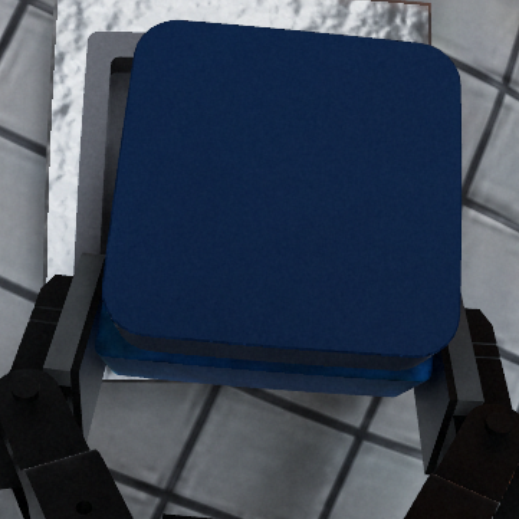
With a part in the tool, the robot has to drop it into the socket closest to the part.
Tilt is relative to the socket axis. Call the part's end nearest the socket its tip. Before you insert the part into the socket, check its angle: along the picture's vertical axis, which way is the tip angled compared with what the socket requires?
Down
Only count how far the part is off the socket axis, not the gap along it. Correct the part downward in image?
No
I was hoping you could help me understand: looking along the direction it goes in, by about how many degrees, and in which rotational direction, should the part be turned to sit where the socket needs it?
8.0° counterclockwise
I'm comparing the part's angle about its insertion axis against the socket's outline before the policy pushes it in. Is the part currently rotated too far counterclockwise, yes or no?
No.
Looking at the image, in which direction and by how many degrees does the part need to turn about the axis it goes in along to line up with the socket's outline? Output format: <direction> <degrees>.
counterclockwise 8.0
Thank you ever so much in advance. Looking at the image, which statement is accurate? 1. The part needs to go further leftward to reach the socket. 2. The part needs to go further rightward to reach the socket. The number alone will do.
1
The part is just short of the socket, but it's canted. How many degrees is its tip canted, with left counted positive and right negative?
-7.2°
